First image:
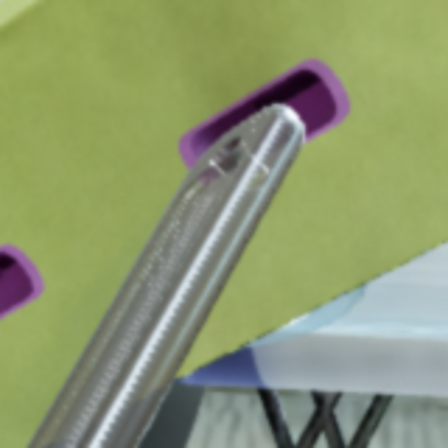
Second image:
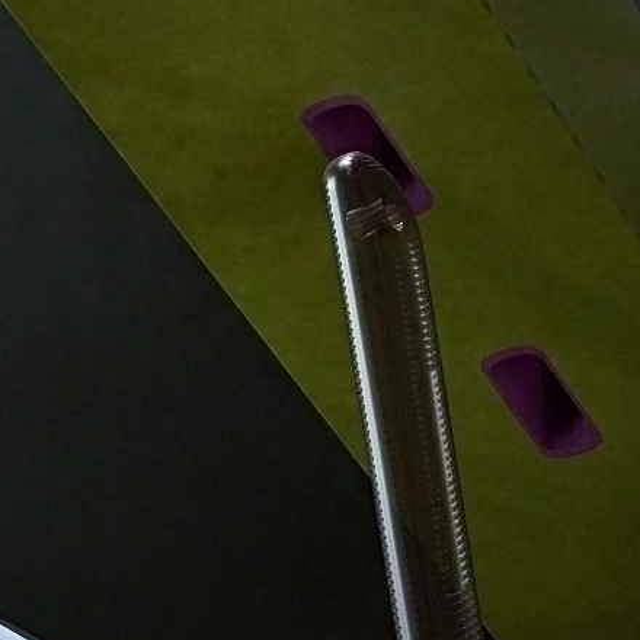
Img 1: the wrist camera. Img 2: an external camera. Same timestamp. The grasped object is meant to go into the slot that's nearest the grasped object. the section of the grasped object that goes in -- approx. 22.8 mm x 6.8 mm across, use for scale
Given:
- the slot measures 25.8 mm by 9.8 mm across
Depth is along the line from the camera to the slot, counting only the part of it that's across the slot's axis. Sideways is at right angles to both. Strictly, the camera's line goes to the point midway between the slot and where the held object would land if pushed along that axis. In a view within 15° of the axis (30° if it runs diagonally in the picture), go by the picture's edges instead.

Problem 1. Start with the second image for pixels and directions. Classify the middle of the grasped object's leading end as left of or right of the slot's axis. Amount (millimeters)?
0 mm
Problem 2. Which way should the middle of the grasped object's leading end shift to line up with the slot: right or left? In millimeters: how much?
0 mm
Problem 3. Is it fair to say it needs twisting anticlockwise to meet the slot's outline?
No
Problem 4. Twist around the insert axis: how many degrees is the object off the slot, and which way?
4°, counterclockwise
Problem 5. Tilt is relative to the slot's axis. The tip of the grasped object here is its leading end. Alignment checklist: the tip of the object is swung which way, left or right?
left
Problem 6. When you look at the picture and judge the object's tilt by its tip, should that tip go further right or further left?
The tip should go further right.
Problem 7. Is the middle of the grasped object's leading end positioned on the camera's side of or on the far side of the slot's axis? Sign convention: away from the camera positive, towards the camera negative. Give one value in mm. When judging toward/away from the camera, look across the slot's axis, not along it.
0
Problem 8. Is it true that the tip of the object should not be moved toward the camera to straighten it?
Yes
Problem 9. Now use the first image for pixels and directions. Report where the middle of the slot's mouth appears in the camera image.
[262, 127]
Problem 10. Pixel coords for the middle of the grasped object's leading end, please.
[261, 129]
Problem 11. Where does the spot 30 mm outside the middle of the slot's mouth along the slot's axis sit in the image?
[216, 207]
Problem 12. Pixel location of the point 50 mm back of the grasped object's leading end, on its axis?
[150, 319]
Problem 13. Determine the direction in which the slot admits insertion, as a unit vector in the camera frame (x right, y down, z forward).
[0.25, -0.58, 0.77]
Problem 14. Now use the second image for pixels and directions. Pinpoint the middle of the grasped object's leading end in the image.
[365, 167]
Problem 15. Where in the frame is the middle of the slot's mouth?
[368, 159]
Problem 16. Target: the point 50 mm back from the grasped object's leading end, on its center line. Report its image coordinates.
[405, 427]
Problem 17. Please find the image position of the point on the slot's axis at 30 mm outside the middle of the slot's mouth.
[363, 299]
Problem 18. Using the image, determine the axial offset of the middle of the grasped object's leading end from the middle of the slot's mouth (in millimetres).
2 mm
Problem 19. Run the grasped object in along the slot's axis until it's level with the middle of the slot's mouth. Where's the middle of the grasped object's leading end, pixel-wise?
[365, 158]
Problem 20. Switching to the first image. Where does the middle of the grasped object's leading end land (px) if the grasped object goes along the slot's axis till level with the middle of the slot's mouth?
[264, 124]
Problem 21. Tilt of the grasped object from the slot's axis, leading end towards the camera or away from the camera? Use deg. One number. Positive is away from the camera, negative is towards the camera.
-11
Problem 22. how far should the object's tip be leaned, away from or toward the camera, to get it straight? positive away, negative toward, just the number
+11°
